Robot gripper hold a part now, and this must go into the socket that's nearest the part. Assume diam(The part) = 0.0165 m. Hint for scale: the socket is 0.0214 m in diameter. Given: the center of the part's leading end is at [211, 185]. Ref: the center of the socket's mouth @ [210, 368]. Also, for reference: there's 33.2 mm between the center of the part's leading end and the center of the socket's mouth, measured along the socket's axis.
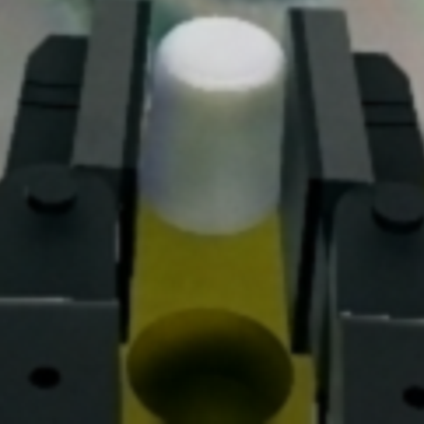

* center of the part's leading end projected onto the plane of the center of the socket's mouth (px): [191, 390]

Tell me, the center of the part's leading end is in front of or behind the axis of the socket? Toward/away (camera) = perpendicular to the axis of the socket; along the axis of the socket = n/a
in front
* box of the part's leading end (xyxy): [140, 138, 281, 235]

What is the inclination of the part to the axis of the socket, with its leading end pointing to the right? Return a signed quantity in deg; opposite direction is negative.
1
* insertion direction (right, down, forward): [-0.07, 0.88, 0.47]
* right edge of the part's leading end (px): [281, 192]
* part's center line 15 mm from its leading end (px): [218, 84]
